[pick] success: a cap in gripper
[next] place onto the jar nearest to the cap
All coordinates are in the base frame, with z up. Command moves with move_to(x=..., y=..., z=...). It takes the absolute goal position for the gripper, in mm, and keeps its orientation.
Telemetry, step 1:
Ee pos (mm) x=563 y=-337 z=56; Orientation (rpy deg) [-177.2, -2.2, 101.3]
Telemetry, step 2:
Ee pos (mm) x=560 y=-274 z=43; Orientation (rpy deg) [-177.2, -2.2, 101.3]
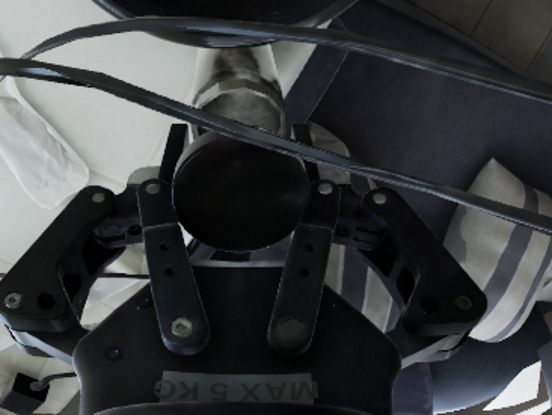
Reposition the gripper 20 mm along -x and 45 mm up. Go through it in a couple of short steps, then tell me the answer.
Now at x=560 y=-274 z=43
Move by x=-20 y=0 z=45
x: 560 - 20 = 540
y: -274 + 0 = -274
z: 43 + 45 = 88
Answer: move_to(x=540, y=-274, z=88)

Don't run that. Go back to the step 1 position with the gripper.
move_to(x=563, y=-337, z=56)
